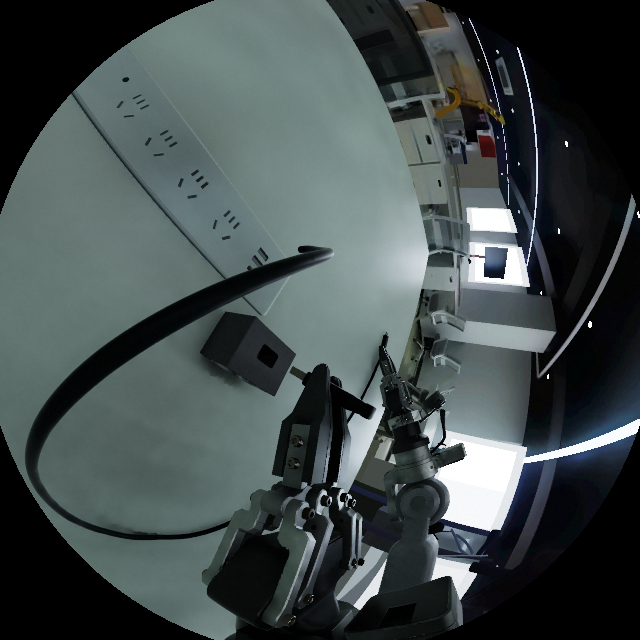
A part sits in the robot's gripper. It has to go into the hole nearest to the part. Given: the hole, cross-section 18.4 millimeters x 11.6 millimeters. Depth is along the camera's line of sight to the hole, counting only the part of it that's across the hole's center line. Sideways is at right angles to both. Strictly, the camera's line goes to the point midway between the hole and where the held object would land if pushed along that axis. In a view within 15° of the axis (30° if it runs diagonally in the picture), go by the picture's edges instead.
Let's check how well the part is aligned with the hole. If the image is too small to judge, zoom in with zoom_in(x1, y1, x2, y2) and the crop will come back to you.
zoom_in(220, 300, 410, 490)
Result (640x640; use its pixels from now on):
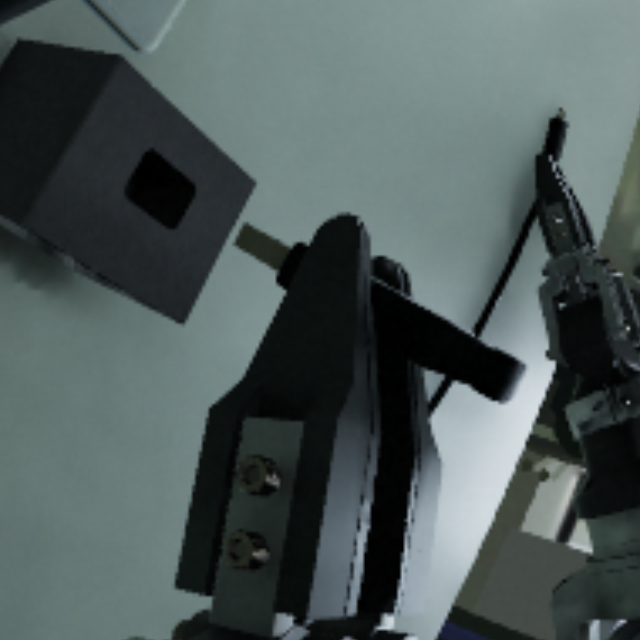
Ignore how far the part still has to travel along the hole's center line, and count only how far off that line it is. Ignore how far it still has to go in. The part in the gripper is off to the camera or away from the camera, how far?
To the camera, 3 mm.
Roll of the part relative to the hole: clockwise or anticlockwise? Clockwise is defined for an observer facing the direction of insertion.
Anticlockwise
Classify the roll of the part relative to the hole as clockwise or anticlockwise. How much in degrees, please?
8 deg anticlockwise
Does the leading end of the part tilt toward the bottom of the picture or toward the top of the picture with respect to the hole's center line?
Up
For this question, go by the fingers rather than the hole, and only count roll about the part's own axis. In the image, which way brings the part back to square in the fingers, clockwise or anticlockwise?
clockwise
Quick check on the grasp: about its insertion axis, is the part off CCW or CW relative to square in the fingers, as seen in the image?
CCW
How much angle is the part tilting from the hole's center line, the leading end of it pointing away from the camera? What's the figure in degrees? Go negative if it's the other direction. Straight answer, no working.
+2
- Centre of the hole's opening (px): (161, 190)
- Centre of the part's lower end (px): (258, 243)
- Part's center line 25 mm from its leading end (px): (361, 302)
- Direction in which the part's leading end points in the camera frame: [-0.72, -0.24, 0.65]
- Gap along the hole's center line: 31 mm
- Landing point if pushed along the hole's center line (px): (147, 204)
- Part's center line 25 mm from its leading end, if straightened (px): (373, 280)
